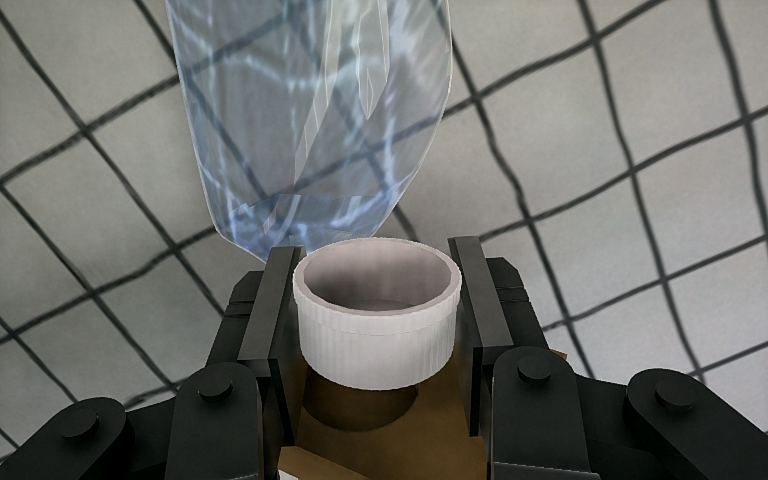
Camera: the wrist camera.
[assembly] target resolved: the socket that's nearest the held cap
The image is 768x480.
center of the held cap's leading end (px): [377, 343]
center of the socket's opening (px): [358, 376]
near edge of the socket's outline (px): [357, 431]
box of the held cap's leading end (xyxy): [300, 303, 452, 394]
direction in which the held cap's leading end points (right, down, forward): [-0.01, 0.91, 0.42]
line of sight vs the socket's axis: 37.9°
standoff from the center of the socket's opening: 29.4 mm
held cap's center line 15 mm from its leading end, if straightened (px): [377, 289]
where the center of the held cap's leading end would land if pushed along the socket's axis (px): [376, 426]

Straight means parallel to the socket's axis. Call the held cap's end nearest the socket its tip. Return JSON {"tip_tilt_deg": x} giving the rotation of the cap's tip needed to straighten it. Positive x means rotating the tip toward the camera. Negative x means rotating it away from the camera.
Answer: {"tip_tilt_deg": -13.6}

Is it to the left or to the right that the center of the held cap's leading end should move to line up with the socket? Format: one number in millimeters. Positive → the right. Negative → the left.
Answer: -4.4

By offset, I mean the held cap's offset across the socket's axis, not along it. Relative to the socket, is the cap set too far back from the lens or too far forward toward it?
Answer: Too far forward toward the lens, 14.7 mm.

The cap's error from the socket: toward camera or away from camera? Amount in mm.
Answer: Toward camera, 14.7 mm.
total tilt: 13.6°
